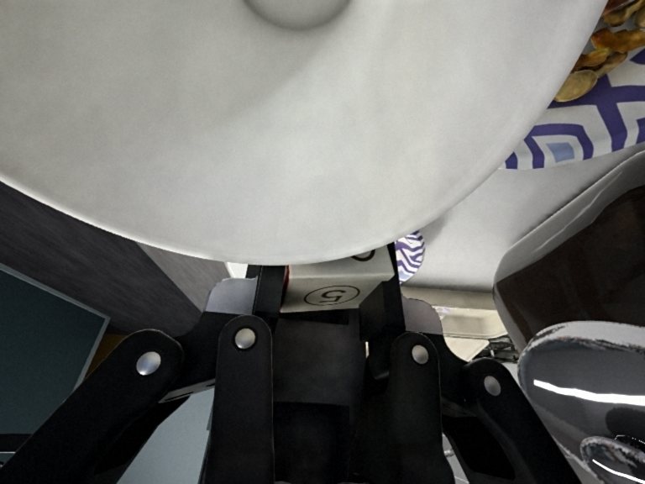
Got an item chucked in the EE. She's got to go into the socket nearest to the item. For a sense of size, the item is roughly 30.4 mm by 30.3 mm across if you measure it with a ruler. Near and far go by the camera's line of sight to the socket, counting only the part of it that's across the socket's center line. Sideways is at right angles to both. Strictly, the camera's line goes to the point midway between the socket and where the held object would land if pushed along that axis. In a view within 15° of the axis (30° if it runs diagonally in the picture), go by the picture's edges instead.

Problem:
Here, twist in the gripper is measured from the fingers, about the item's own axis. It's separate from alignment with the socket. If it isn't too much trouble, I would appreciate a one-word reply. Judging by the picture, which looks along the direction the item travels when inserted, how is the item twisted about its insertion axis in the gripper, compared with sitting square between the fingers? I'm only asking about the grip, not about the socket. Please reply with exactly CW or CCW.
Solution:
CCW
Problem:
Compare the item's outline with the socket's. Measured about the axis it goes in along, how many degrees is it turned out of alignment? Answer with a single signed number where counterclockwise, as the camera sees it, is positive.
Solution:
+10.0 degrees
